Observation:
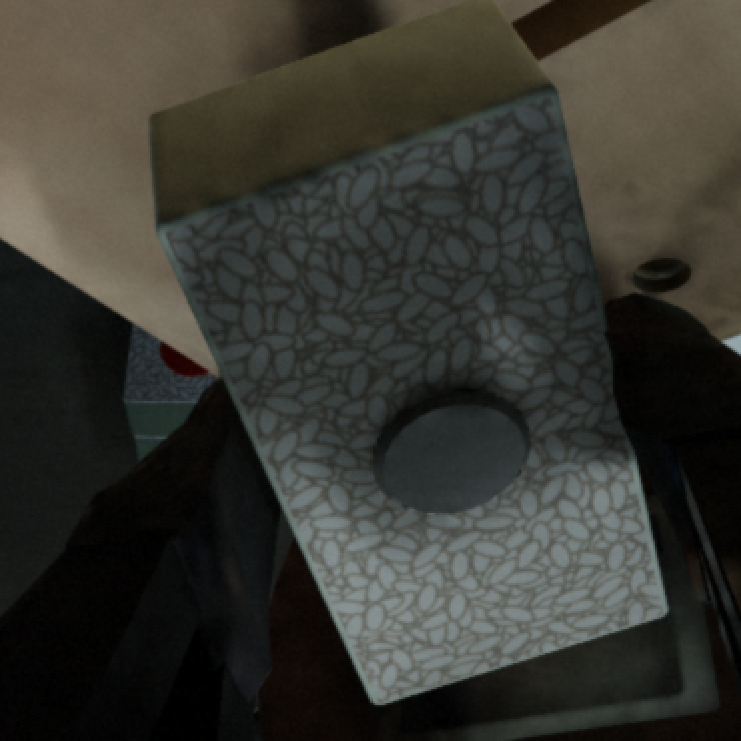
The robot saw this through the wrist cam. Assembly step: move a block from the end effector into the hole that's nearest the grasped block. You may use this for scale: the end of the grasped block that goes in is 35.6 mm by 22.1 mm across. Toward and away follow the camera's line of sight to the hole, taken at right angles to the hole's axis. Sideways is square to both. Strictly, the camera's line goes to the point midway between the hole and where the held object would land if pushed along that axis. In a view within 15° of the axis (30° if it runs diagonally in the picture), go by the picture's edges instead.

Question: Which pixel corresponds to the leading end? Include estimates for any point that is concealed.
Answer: (496, 591)
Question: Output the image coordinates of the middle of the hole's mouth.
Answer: (528, 624)
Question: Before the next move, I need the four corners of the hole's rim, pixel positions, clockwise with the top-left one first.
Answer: (397, 565), (656, 511), (684, 693), (400, 735)
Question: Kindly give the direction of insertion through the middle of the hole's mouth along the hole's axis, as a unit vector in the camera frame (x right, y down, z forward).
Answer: [0.52, 0.54, 0.66]
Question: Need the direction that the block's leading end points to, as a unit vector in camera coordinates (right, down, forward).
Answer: [0.31, 0.78, 0.55]
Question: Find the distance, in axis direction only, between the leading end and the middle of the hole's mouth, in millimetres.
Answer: 10.4 mm
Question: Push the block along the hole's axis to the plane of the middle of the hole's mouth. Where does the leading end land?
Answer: (529, 621)
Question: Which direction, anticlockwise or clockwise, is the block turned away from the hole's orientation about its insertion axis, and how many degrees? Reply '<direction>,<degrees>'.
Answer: anticlockwise,17
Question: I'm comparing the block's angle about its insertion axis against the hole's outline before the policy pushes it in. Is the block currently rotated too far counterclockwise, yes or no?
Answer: Yes.
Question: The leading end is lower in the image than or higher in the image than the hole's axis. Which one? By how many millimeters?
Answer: Higher, 0.4 mm
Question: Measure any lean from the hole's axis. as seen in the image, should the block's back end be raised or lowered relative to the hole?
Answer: it should be lowered.
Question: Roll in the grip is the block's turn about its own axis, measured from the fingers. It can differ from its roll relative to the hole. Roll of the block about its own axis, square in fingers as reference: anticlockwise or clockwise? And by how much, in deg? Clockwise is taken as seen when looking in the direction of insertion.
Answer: Anticlockwise, 13°
